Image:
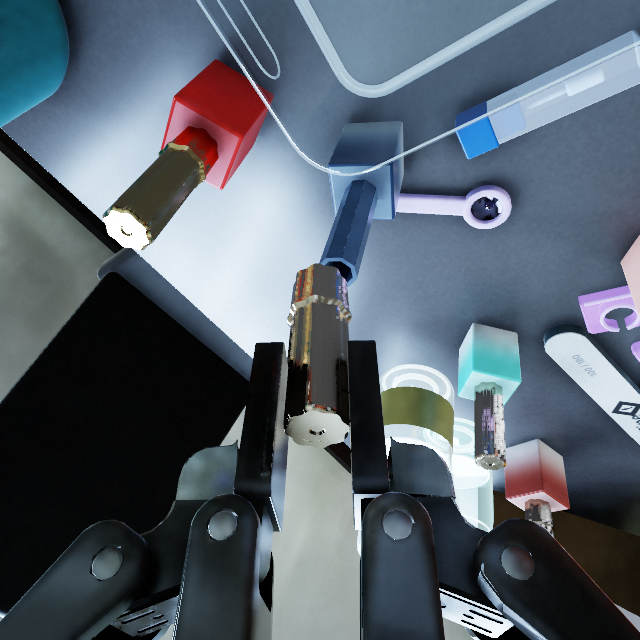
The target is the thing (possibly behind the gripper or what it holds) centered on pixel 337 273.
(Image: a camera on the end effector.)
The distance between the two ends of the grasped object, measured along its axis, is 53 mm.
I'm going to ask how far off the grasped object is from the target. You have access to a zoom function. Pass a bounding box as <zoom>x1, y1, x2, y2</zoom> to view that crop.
<zoom>190, 190, 390, 390</zoom>
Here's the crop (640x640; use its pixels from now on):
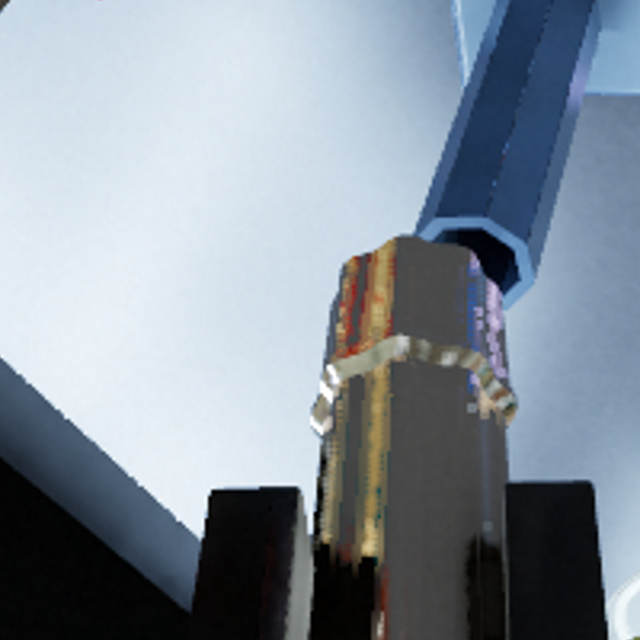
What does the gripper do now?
Tilt the grasped object's rear end 11° left and 7° farther from the camera, pivoting on its leading end. Move the grasped object 4.1 mm right and 1.6 mm farther from the camera. Then slide it straight on.
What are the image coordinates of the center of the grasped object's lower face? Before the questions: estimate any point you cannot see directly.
(415, 304)
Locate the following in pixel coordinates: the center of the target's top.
(471, 265)
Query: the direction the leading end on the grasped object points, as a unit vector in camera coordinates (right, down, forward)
[0.01, -0.68, 0.74]
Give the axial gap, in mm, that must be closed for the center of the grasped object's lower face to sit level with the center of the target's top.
9.7 mm
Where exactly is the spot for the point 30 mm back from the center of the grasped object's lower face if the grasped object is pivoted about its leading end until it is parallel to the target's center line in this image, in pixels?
(335, 539)
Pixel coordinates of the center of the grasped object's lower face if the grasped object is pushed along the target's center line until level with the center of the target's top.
(436, 242)
